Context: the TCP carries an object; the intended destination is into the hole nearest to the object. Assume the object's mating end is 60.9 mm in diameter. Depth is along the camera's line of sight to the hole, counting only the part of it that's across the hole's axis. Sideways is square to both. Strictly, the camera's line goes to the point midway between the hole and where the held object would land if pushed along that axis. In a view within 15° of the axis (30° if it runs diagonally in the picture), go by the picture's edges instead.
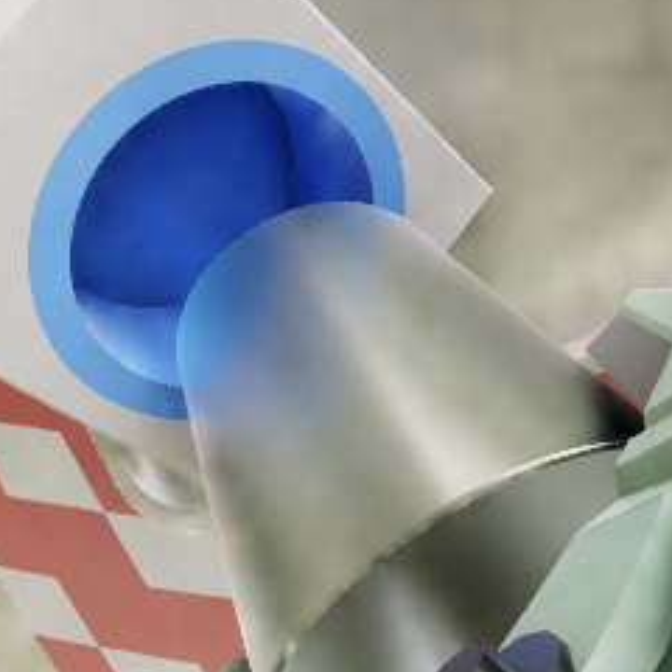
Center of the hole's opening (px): (231, 244)
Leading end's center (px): (314, 326)
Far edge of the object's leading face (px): (386, 393)
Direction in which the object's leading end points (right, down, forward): [-0.37, -0.41, 0.83]
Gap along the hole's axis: 11.3 mm
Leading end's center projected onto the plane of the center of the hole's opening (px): (288, 301)
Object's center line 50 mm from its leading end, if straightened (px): (470, 470)
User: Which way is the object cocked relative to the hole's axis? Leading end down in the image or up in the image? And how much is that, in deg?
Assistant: Up, 9.9°
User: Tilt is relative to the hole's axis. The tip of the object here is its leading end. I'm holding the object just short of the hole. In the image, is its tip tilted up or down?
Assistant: Up
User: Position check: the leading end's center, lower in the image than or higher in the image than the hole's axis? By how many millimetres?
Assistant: Lower, 0.5 mm
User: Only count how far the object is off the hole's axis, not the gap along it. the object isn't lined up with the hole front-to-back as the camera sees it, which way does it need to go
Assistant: forward, toward the camera
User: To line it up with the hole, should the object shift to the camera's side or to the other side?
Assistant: the camera's side
